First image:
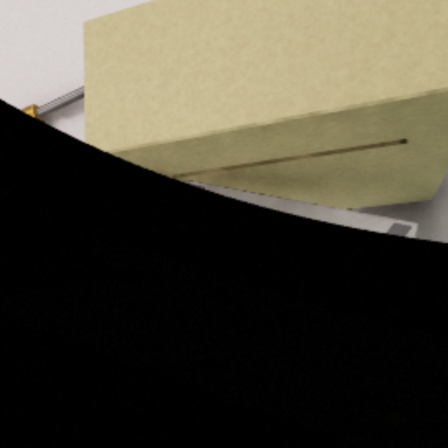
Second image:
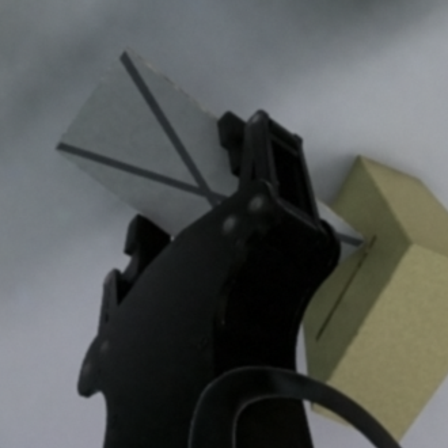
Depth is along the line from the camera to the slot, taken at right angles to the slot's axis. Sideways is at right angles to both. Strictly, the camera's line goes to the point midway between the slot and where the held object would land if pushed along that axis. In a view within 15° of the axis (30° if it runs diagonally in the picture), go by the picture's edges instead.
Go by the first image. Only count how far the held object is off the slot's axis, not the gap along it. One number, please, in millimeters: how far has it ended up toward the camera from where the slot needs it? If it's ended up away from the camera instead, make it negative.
-4.4 mm

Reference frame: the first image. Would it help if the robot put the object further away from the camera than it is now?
No

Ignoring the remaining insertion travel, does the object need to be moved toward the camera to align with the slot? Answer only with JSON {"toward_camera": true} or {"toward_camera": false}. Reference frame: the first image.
{"toward_camera": true}

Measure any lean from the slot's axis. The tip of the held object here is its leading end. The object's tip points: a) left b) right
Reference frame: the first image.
b

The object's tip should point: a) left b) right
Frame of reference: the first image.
a

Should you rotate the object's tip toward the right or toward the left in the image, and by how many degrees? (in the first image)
Toward the left, 18°

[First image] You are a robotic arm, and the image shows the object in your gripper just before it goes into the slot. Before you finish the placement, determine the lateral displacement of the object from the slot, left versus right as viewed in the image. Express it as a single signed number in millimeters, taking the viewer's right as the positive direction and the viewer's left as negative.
+2.3 mm

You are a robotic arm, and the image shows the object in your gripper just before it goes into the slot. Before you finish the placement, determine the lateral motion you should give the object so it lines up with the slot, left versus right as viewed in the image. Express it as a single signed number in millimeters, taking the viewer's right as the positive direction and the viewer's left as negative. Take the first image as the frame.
-2.3 mm

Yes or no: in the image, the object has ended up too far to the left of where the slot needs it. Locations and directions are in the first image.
No
